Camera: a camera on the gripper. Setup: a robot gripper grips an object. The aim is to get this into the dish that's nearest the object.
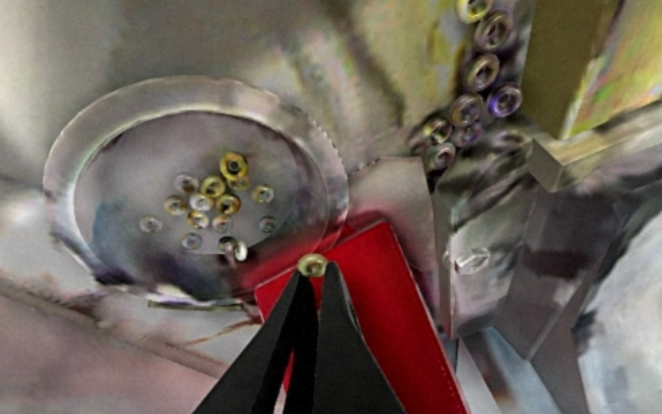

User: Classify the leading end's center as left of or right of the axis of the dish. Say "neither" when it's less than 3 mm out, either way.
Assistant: Right
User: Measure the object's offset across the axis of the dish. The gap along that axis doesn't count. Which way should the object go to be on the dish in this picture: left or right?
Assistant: left
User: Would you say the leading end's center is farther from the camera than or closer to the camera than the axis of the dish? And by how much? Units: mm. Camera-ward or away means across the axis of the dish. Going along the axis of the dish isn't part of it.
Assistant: Closer, 1 mm
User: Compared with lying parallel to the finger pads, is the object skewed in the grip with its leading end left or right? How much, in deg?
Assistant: Can't tell exactly from this view: probably between 25° left and 7° right. I'd look again from closer, or from another side.
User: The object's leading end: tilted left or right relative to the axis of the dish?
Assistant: Right
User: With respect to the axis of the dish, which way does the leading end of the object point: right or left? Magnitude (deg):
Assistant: Right, 13°
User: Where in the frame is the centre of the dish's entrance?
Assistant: [214, 230]
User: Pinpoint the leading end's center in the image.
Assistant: [313, 262]
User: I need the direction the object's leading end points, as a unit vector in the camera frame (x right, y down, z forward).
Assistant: [0.01, -0.82, 0.57]
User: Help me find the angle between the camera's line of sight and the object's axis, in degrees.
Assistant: 50°
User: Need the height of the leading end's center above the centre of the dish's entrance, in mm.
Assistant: 26 mm
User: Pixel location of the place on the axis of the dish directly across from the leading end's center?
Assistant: [220, 282]
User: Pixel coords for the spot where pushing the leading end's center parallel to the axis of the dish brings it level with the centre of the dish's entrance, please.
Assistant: [298, 213]
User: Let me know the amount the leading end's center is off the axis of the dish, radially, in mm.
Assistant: 34 mm
